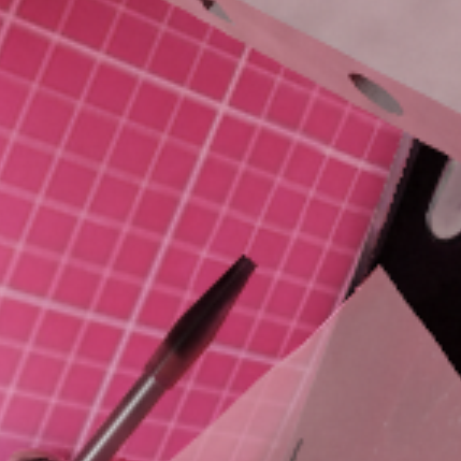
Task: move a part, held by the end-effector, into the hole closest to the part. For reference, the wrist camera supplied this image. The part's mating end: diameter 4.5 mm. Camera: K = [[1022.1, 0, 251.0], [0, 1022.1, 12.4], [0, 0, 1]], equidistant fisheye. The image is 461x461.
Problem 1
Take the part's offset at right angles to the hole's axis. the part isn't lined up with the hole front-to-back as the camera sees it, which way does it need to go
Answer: forward, toward the camera
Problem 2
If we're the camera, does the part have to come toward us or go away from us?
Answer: toward us
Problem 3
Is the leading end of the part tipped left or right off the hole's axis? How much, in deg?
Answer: Left, 0.7°
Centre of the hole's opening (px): [376, 94]
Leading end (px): [250, 259]
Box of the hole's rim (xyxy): [349, 72, 403, 115]
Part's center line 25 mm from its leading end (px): [110, 437]
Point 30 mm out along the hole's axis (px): [208, 311]
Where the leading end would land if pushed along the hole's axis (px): [373, 99]
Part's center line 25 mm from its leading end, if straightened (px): [108, 436]
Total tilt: 0.8°
